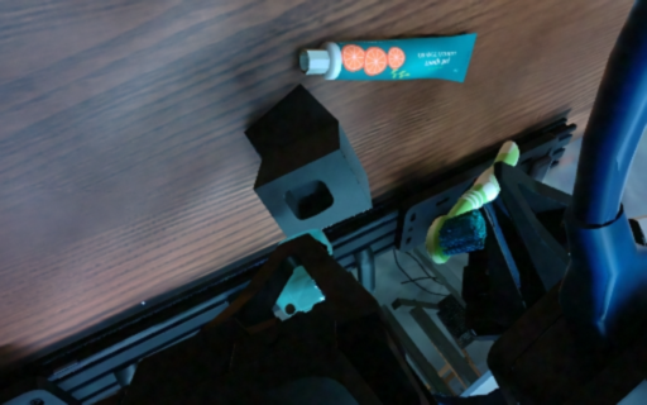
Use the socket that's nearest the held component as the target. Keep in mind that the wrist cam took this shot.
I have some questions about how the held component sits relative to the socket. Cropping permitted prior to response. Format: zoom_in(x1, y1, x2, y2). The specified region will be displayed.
zoom_in(220, 140, 400, 320)
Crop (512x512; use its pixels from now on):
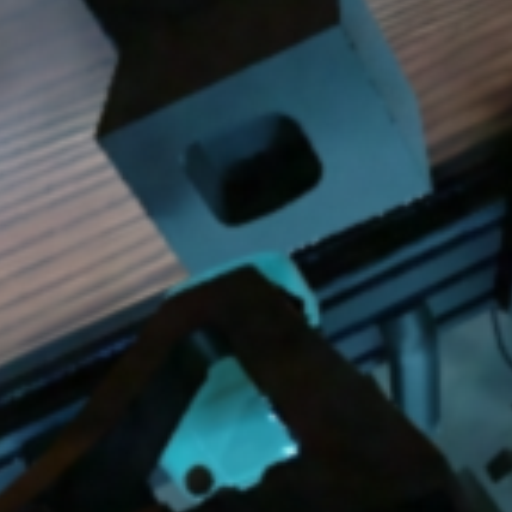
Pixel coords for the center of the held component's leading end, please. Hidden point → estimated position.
(243, 295)
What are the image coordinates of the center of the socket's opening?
(253, 169)
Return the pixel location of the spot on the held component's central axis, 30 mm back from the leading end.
(235, 425)
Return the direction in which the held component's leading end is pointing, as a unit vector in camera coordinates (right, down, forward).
[0.00, -0.52, 0.86]
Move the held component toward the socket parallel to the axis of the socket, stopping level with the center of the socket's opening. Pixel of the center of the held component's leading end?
(251, 190)
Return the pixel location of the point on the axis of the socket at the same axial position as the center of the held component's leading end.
(246, 272)
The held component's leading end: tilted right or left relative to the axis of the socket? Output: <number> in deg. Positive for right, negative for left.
-1
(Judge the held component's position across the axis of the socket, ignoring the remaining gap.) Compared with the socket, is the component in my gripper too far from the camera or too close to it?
It's too far from the camera.
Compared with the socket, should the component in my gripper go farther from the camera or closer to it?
It should go closer to the camera.
